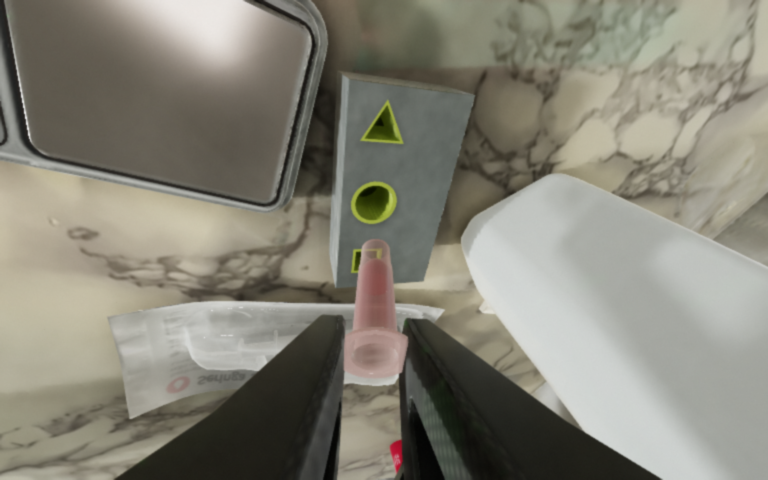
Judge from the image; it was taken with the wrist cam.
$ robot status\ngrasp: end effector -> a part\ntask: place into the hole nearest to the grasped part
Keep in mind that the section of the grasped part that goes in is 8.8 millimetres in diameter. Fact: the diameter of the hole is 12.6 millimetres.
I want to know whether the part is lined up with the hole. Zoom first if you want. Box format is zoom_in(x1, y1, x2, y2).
zoom_in(260, 160, 460, 360)
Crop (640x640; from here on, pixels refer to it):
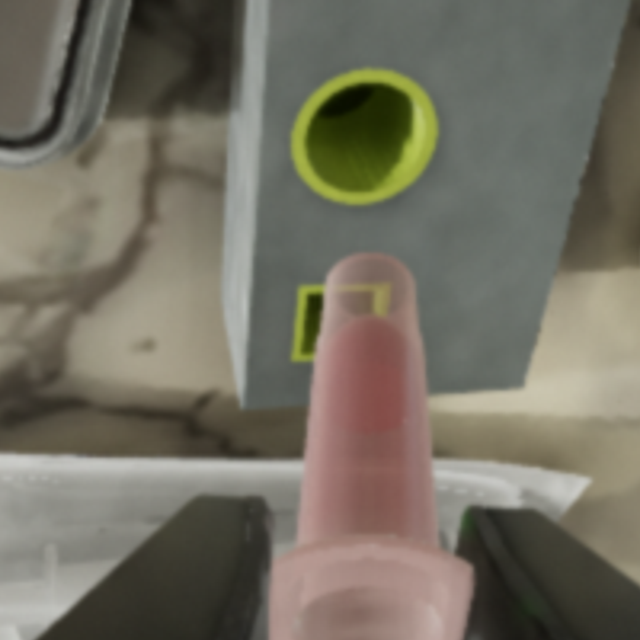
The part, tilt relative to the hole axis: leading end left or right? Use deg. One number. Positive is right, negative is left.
13
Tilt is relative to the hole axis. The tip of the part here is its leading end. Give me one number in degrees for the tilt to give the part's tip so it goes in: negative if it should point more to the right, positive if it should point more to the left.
+13°
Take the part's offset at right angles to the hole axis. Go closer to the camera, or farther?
Closer.
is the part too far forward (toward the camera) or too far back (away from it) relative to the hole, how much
too far back, 2 mm
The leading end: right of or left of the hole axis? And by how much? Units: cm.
Left, 0.5 cm
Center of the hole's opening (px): [365, 139]
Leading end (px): [370, 288]
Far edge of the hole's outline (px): [385, 186]
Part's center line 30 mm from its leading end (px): [367, 593]
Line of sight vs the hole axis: 30°
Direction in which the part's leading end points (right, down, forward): [-0.02, -0.58, 0.81]
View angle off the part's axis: 38°
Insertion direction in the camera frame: [-0.26, -0.55, 0.79]
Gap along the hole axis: 2.0 cm
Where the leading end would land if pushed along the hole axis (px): [325, 177]
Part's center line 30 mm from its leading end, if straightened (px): [484, 574]
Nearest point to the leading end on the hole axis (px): [419, 245]
